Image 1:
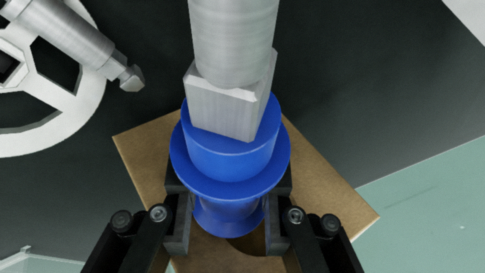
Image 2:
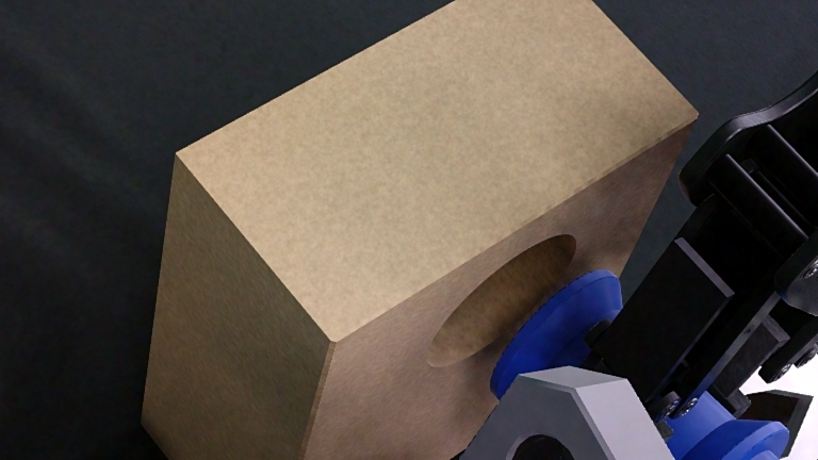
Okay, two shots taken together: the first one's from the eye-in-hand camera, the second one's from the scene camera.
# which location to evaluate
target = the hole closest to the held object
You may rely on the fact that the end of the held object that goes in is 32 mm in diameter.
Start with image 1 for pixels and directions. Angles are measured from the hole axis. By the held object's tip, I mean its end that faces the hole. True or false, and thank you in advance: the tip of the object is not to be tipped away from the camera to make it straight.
True
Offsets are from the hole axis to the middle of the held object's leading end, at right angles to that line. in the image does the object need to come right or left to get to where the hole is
right
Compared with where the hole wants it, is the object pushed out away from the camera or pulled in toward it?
Pushed out
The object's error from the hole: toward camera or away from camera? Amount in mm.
Away from camera, 2 mm.
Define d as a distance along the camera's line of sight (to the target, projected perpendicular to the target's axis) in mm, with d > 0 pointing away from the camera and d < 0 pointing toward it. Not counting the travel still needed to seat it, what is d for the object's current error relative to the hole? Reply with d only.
2
